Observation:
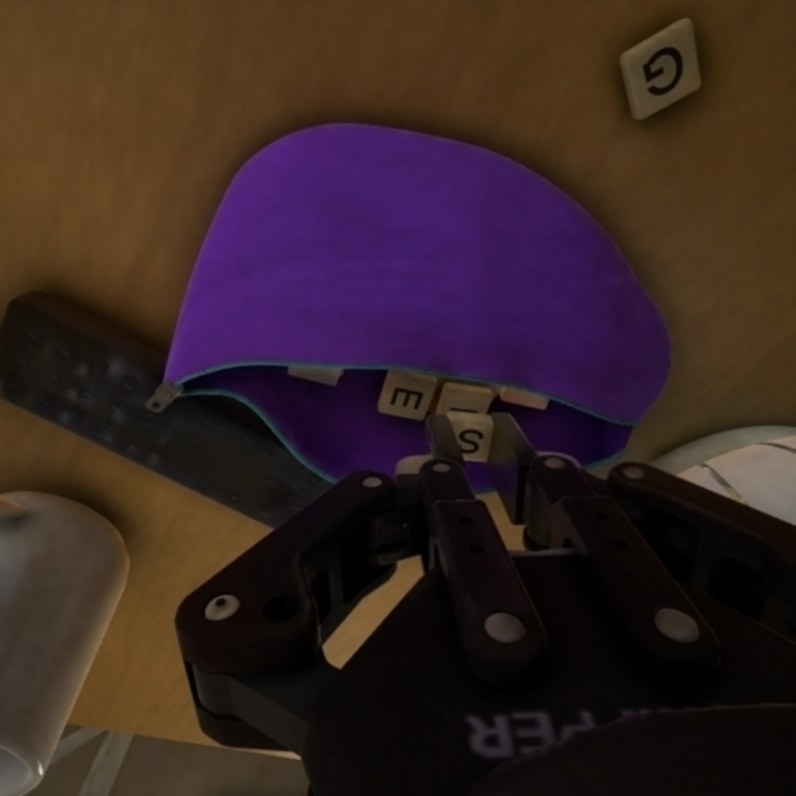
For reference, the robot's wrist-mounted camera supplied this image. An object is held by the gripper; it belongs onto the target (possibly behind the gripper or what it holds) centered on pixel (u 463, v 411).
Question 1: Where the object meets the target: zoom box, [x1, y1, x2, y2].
[410, 340, 540, 470]
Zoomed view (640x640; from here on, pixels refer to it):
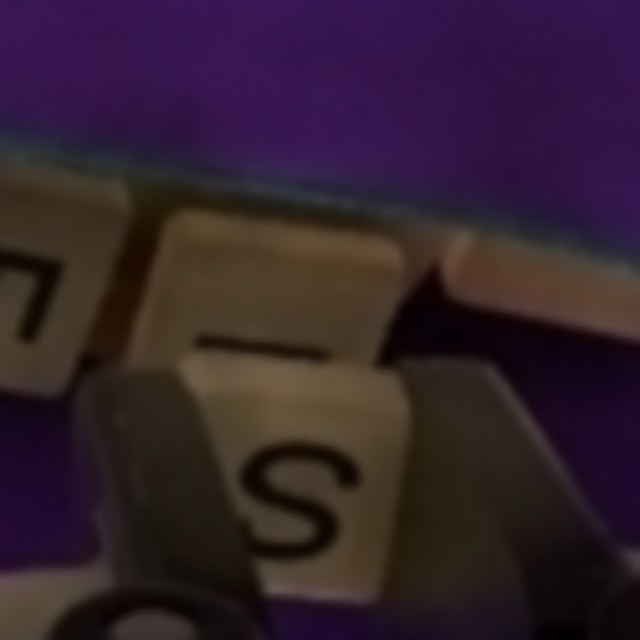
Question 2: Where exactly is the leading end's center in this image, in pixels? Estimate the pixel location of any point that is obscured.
[281, 457]
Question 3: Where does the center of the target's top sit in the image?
[263, 351]
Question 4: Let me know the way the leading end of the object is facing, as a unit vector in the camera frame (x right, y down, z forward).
[-0.04, -0.63, 0.78]
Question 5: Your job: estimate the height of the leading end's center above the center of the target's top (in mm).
19.1 mm
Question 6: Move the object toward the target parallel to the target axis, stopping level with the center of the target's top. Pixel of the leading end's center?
[243, 299]
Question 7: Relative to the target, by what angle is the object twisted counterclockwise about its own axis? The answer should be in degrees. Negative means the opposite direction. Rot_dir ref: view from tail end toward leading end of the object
0
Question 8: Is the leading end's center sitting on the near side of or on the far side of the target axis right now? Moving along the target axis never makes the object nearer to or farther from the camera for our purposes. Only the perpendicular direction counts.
Near side
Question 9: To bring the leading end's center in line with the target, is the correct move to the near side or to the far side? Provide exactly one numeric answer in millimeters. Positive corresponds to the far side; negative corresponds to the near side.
5.5
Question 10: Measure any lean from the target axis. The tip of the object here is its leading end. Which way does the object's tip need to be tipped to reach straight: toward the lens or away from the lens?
Away from the lens, by 3°.
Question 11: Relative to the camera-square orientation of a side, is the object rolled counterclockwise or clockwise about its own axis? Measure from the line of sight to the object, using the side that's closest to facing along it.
Clockwise
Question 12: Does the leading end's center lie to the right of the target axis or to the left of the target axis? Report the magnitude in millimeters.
Left, 0.5 mm
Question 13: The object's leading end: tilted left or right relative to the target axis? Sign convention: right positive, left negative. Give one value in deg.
1
